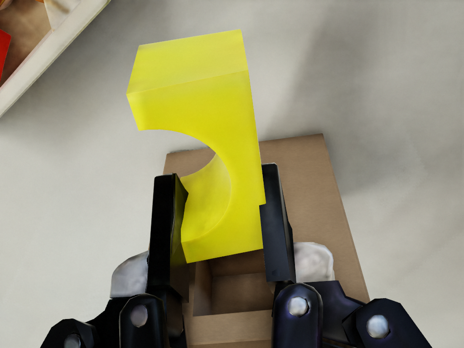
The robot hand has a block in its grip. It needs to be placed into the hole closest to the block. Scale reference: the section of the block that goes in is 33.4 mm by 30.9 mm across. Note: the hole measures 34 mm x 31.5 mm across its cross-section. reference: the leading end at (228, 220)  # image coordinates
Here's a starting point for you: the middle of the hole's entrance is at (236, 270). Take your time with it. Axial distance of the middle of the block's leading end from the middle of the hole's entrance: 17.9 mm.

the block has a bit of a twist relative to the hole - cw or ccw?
ccw
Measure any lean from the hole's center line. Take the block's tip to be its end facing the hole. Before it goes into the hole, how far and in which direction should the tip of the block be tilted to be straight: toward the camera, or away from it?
5° away from the camera
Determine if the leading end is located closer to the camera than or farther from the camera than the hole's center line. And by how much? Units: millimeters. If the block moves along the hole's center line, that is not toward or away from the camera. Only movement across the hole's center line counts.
farther, 9.0 mm
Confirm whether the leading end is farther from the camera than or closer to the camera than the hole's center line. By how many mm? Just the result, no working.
farther, 9.0 mm
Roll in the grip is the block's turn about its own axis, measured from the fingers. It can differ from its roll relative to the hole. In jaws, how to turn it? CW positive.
+6°
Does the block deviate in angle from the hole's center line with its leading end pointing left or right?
left
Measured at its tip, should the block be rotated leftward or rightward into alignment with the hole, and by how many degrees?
Rightward, 2°
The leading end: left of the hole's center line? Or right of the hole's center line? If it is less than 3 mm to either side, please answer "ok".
ok
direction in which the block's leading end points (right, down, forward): [0.15, 0.78, 0.61]
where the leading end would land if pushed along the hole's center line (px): (236, 249)
